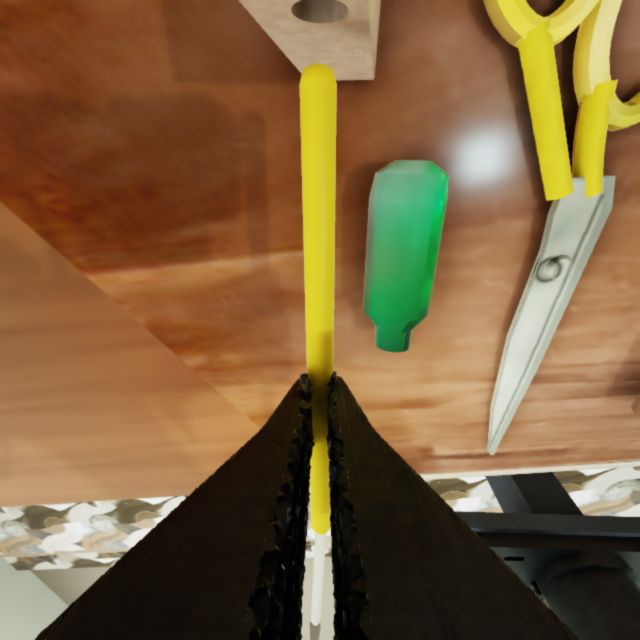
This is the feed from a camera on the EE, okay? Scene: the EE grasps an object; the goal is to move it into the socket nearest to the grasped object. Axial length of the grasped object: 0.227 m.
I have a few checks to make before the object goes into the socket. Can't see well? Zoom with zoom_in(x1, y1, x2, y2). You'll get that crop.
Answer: zoom_in(210, 0, 480, 270)
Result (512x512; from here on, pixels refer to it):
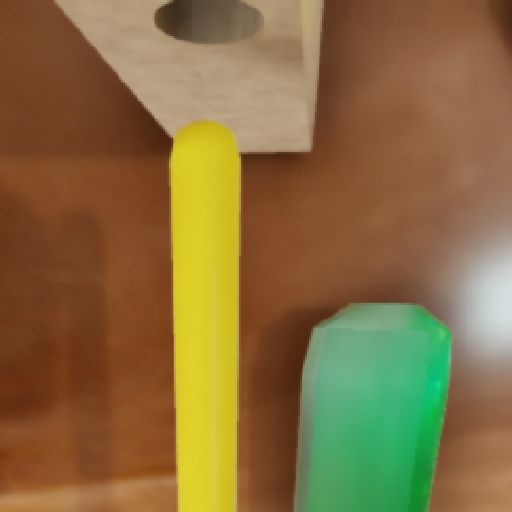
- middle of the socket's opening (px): (209, 22)
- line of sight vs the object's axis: 72 degrees
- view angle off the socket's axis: 72 degrees
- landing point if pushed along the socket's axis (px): (206, 30)
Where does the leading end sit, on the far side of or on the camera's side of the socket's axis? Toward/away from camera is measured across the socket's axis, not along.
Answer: far side
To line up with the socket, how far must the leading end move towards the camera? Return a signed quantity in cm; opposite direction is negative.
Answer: 0.21
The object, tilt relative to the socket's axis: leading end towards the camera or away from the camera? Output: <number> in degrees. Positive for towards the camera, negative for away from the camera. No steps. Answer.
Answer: -5
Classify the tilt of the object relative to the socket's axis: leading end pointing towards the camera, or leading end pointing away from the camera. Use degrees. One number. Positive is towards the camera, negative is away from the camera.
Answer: -5
